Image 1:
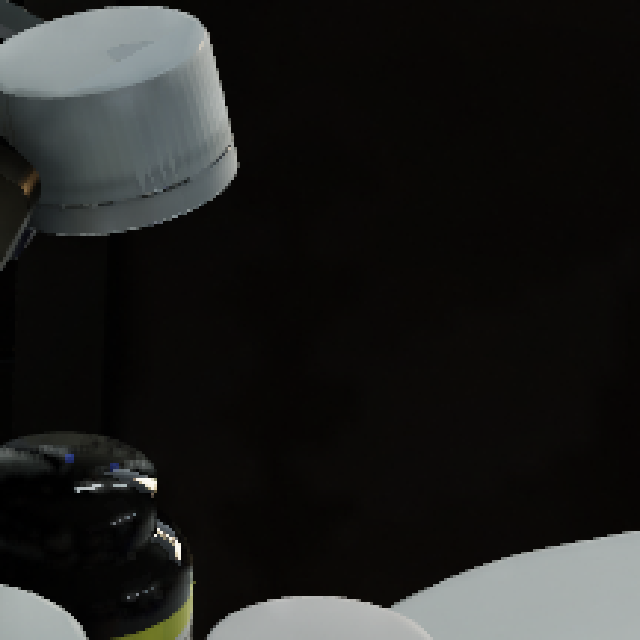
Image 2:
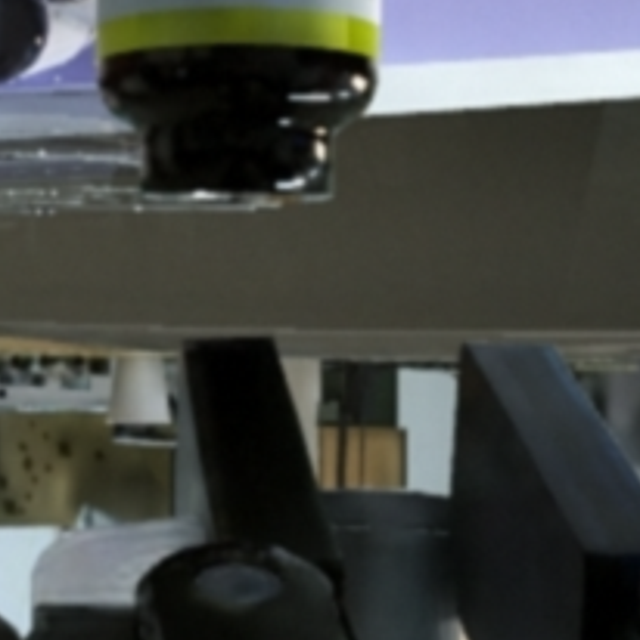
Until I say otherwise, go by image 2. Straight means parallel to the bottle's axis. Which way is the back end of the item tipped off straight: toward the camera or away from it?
The back end is tipped toward the camera.

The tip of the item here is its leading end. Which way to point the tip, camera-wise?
Toward the camera.

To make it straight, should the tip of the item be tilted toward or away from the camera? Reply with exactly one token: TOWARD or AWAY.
TOWARD

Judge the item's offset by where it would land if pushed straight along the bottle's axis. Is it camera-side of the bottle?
No.

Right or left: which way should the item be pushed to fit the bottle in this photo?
It should be pushed to the left.

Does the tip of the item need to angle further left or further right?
Further right

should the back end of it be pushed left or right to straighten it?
left
